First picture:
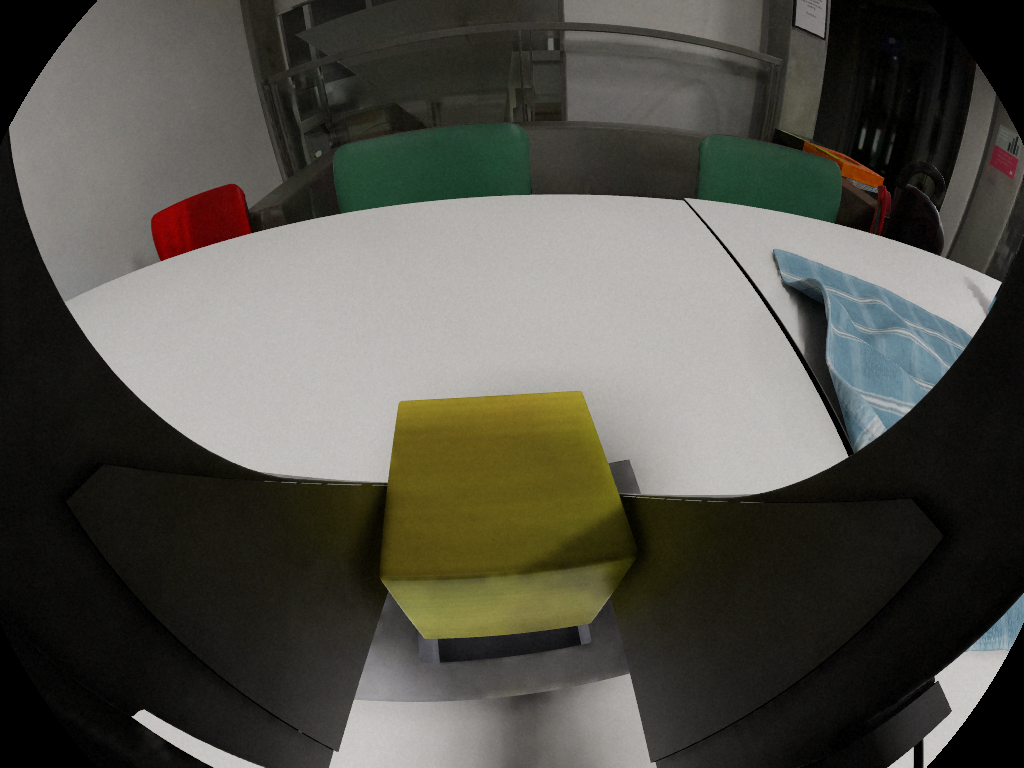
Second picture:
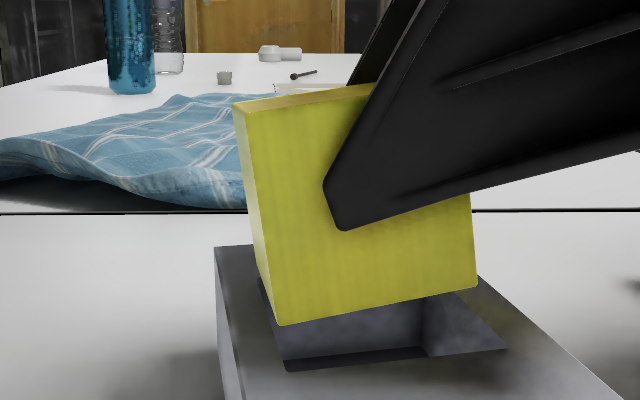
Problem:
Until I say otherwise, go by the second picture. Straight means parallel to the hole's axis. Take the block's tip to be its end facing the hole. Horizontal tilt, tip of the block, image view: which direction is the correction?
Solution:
Left
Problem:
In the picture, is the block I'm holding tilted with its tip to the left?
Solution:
No
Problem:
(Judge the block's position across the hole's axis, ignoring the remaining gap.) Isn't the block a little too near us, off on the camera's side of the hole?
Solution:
No
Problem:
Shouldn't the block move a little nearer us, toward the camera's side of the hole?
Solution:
Yes
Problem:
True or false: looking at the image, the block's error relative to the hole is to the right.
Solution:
False
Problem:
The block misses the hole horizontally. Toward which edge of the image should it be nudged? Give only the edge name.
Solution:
right
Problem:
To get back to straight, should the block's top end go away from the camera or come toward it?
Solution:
Toward
